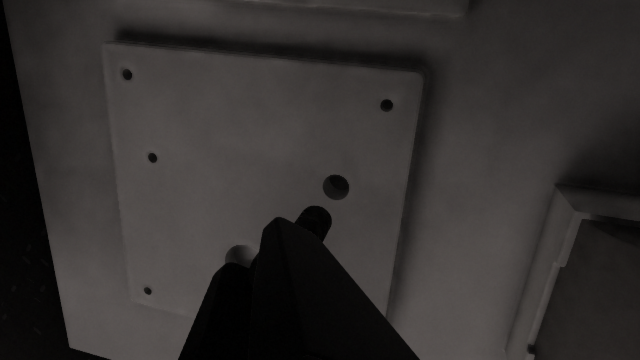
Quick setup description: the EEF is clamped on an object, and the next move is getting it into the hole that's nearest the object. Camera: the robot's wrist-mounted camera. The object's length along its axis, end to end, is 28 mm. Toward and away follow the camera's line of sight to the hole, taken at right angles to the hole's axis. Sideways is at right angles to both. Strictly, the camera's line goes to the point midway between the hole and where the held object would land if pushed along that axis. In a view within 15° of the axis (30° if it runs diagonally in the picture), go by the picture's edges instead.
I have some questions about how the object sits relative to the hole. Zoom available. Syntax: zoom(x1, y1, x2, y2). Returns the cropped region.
zoom(280, 130, 390, 240)
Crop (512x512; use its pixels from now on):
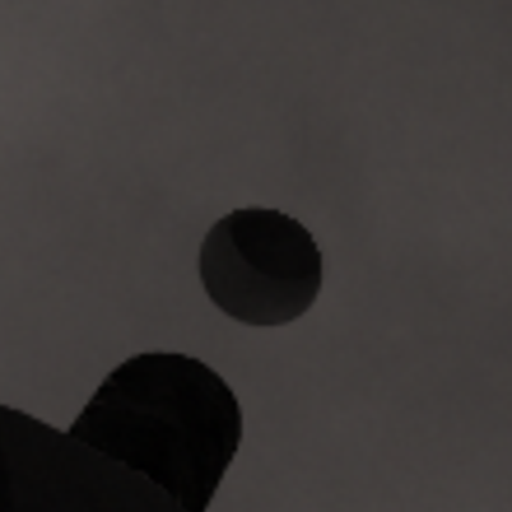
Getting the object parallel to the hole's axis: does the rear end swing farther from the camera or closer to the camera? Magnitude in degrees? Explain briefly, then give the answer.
Leading end at [170, 416]
10 mm back along its center line: [118, 498]
If it were straight, that would be at [118, 500]
The difference has a component of 1.5 px closer to the camera
At about 16.94 px/mm, that's 1.5 / 16.94 = 0.1 mm
Its rear end leans asin(0.1 / 10) = 1° that way, so its leading end points farther from the camera
So: 1 degree farther
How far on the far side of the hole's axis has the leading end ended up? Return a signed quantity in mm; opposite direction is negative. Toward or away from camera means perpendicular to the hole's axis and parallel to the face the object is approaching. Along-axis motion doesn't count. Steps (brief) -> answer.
Leading end at [170, 416], hole at [260, 267]
Gap along the axis ≈ 32.9 mm
Pushed straight in, it lands at [291, 219]
Its miss has a component of 57.0 px closer to the camera
Scale that way ≈ 12.87 px/mm
Offset = 57.0 / 12.87 = 4.4 mm
So: -4.4
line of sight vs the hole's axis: 24 degrees
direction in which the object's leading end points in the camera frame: [0.25, -0.33, 0.91]
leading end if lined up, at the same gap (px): [132, 474]
